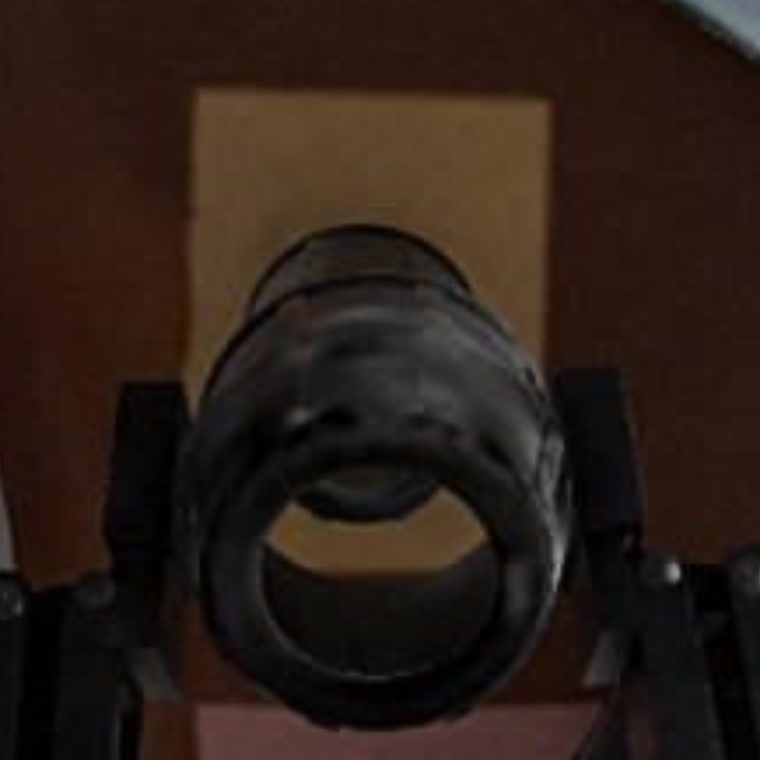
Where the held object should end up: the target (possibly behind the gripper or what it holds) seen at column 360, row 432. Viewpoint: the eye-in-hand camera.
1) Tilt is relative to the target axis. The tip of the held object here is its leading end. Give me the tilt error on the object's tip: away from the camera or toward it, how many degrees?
Away from the camera, 6°
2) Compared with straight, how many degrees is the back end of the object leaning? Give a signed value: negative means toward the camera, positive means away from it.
-6°
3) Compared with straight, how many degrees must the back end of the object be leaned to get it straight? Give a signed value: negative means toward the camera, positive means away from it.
+6°
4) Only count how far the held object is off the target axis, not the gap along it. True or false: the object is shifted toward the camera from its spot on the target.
True
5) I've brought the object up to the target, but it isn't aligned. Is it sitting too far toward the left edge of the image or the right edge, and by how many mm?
The right edge, 2 mm
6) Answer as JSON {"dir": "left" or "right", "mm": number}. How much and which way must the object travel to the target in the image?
{"dir": "left", "mm": 2}
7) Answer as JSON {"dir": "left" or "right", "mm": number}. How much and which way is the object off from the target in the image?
{"dir": "right", "mm": 2}
